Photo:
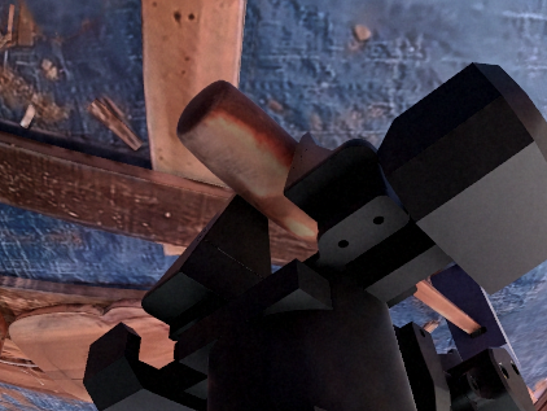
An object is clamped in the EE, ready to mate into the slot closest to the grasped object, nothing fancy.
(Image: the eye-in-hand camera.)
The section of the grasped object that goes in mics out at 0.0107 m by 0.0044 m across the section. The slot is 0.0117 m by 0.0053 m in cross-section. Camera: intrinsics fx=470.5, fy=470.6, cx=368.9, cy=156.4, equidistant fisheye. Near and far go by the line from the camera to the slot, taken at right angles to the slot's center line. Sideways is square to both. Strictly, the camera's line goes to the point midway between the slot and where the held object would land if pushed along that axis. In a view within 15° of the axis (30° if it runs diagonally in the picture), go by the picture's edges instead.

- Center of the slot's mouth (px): [478, 332]
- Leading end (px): [475, 330]
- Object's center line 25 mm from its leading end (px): [461, 318]
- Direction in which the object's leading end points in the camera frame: [0.57, 0.59, 0.58]
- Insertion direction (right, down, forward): [0.45, 0.70, 0.55]
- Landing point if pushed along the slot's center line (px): [476, 331]
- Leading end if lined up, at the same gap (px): [477, 331]
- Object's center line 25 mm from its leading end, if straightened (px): [465, 314]

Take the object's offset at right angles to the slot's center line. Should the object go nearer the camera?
Yes

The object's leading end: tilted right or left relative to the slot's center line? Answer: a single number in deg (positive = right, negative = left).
+9

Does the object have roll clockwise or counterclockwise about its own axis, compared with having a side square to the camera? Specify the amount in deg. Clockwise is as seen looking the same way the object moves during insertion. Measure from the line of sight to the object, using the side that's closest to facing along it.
Clockwise, 24°

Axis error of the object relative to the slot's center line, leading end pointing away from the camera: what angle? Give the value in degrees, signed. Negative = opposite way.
+2

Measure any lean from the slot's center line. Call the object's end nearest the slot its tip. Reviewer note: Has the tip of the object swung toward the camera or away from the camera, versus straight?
The tip has swung 2° away from the camera.
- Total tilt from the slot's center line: 9°
